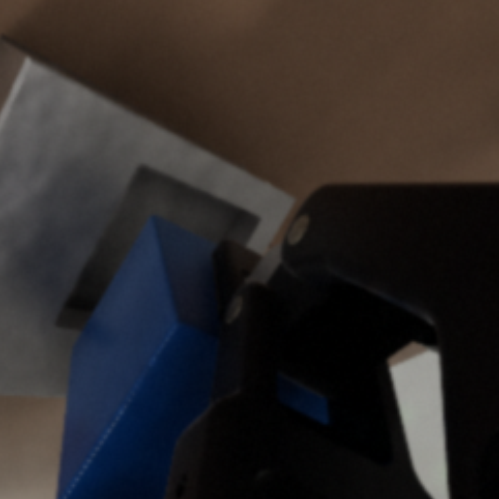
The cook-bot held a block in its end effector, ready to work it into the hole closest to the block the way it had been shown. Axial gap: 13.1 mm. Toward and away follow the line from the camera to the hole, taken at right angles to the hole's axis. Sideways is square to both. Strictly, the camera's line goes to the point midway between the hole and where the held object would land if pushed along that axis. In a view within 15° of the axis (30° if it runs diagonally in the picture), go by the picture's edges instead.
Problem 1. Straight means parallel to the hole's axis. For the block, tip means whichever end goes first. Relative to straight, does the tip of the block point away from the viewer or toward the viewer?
away
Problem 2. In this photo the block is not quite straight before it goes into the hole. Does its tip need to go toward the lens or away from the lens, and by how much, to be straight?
Toward the lens, 16.4°
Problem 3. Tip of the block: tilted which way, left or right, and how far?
14.4° to the right
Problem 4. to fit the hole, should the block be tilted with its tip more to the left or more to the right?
left
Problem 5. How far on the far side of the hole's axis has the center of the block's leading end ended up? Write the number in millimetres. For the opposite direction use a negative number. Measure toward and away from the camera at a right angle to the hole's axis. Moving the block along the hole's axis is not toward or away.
6.3
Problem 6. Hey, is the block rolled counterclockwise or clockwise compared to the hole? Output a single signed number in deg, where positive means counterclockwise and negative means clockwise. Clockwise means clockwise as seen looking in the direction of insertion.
0.7
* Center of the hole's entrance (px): [166, 267]
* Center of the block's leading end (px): [183, 313]
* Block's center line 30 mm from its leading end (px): [202, 387]
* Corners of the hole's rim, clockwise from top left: [139, 162], [262, 217], [187, 346], [52, 326]
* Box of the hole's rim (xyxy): [52, 162, 262, 346]
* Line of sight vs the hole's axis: 43.6 deg
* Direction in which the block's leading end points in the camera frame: [-0.14, -0.37, 0.92]
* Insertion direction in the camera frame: [-0.49, -0.41, 0.77]
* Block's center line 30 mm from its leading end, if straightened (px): [243, 385]
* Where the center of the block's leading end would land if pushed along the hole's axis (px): [162, 289]
